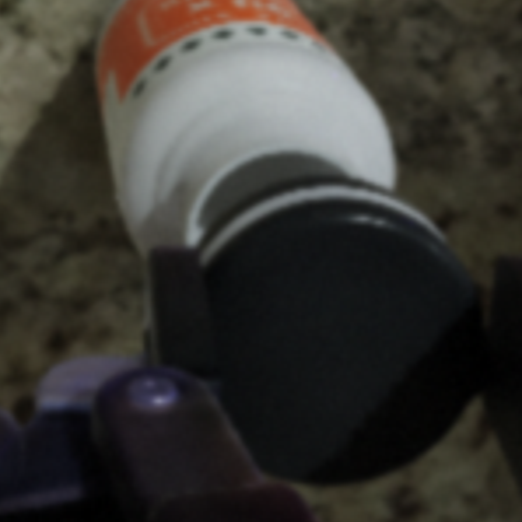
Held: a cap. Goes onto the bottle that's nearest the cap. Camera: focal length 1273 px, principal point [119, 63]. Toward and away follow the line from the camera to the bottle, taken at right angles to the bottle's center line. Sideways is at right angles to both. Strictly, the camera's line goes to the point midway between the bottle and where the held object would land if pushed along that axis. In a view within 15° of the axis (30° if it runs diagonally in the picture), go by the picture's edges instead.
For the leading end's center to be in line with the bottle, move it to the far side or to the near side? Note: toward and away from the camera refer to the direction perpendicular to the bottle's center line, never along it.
far side
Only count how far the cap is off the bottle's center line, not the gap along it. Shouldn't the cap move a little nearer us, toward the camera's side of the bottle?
No
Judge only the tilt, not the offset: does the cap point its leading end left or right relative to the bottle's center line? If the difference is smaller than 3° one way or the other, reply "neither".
neither
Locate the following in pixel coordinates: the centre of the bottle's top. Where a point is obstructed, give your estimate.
[283, 235]
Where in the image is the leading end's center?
[317, 309]
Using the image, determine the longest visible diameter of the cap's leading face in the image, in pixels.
287
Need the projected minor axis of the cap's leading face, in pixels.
262
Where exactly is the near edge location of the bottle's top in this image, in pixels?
[244, 153]
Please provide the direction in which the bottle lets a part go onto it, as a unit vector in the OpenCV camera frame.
[-0.07, -0.28, 0.96]
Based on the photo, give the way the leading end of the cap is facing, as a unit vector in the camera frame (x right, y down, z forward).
[-0.03, -0.23, 0.97]
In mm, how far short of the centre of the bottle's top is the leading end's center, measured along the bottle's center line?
28.8 mm
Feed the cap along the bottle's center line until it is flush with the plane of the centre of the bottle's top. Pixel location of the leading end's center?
[277, 226]
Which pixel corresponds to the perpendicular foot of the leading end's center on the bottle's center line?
[323, 319]
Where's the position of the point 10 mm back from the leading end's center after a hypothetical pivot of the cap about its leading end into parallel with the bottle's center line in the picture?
[333, 344]
